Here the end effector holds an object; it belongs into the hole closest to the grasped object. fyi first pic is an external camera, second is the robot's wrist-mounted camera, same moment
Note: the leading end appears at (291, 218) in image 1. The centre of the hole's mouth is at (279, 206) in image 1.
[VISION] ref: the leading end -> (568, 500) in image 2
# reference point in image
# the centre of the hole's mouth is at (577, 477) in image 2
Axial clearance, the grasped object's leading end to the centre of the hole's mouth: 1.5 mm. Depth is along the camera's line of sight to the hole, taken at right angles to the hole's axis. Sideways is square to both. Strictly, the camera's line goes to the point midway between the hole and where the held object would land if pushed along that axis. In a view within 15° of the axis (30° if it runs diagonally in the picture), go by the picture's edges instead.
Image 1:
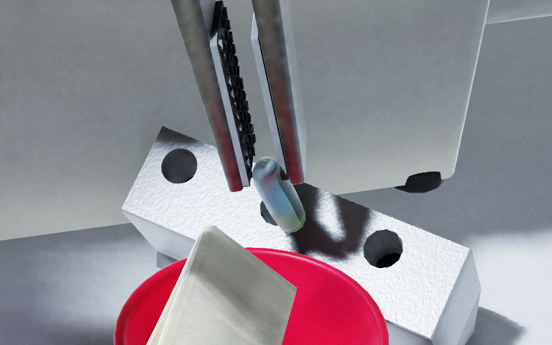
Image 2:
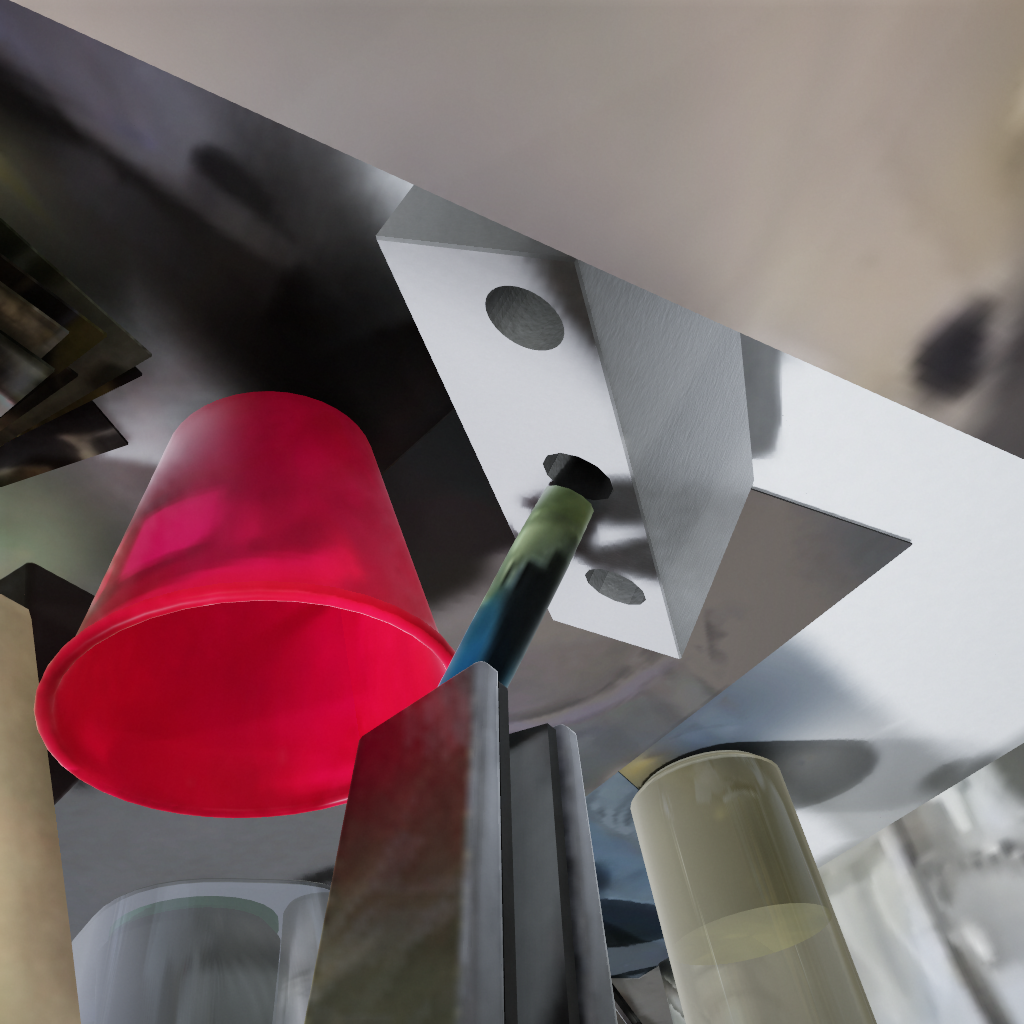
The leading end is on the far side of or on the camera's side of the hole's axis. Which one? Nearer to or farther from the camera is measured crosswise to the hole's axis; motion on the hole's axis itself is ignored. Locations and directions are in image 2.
Far side
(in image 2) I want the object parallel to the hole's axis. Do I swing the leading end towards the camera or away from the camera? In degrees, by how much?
Away, 3 deg
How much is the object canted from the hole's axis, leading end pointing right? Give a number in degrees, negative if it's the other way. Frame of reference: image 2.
0
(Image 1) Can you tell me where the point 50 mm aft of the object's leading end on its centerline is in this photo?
(269, 177)
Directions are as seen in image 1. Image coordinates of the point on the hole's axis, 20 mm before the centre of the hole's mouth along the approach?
(268, 187)
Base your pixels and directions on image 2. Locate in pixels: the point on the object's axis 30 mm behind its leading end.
(492, 647)
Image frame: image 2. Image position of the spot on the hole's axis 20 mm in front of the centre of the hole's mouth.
(528, 572)
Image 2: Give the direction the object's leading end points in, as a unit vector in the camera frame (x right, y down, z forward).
[0.44, -0.81, 0.39]
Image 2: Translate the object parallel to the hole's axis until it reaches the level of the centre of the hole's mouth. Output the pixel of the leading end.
(572, 494)
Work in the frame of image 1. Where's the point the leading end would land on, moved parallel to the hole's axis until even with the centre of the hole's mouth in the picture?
(292, 219)
